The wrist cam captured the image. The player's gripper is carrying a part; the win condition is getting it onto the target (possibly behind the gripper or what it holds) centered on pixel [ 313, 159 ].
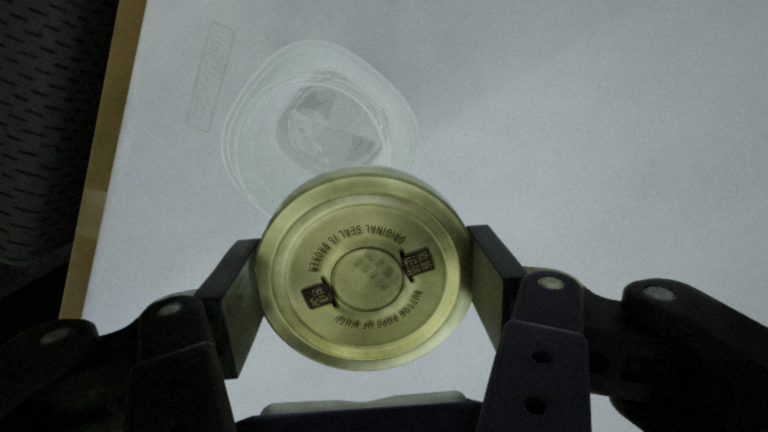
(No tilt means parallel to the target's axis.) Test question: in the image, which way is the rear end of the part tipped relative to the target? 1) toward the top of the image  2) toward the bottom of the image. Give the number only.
2
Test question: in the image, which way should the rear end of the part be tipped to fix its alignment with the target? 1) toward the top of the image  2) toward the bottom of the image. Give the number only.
1
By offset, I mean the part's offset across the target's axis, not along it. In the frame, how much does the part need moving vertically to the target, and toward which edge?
30.2 mm, toward the top edge
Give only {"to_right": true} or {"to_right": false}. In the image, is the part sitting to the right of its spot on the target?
{"to_right": true}
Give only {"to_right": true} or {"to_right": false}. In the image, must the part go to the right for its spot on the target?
{"to_right": false}
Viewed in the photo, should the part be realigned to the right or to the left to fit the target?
Left
